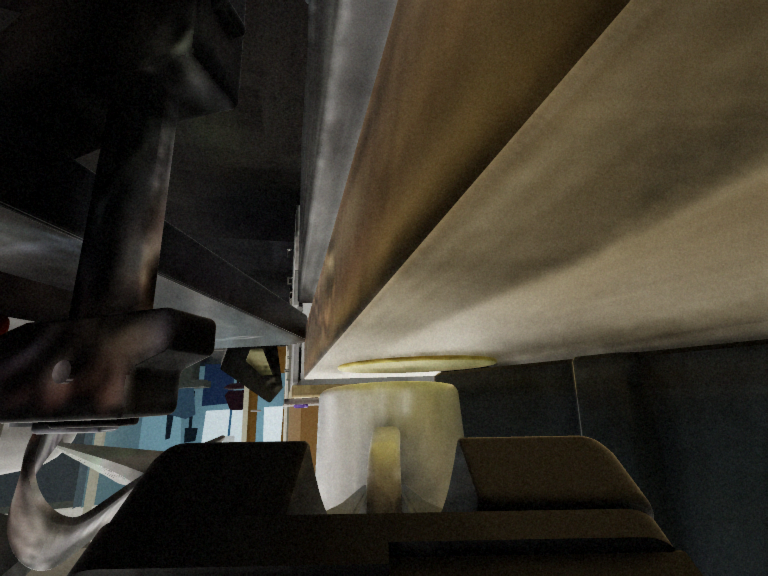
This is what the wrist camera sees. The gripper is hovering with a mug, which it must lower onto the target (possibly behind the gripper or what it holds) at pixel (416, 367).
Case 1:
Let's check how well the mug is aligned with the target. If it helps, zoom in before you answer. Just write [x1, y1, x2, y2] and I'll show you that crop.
[190, 206, 560, 576]
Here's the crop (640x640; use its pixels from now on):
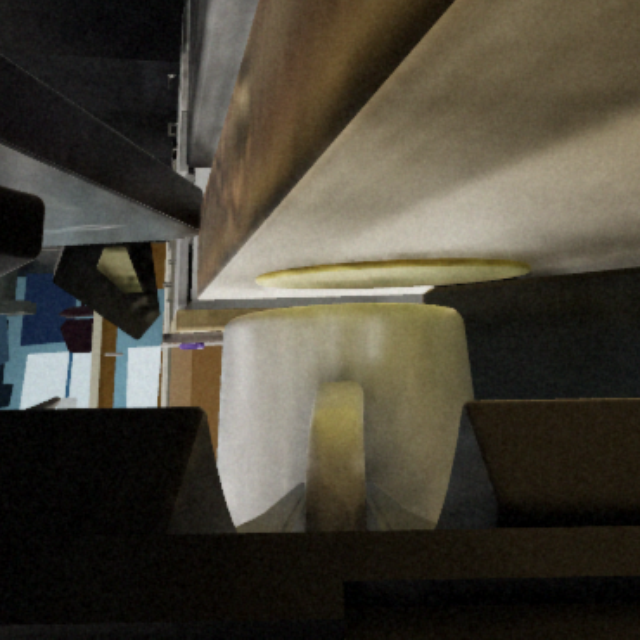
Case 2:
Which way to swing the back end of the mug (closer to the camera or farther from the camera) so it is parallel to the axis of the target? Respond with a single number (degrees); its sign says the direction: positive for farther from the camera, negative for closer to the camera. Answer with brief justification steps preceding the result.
If it were straight, the mug would be seen about 89° from end-on
It's seen about 84° from end-on
Its back end leans 89 - 84 = 5° closer to the camera, so its leading end points farther from the camera
Final answer: 5
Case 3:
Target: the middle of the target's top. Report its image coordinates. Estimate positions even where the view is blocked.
[391, 280]
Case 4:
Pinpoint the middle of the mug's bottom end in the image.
[343, 316]
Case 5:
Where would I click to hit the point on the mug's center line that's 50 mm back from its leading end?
[351, 496]
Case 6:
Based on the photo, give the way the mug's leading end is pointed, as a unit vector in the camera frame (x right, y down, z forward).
[-0.04, -0.93, 0.36]
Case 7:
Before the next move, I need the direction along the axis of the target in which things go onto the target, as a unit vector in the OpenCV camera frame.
[-0.04, -0.96, 0.28]
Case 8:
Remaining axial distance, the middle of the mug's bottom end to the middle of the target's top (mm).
8.3 mm
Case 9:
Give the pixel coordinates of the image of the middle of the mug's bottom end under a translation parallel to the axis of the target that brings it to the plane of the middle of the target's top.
[342, 289]
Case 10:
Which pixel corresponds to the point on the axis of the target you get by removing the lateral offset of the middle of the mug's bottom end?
[393, 311]
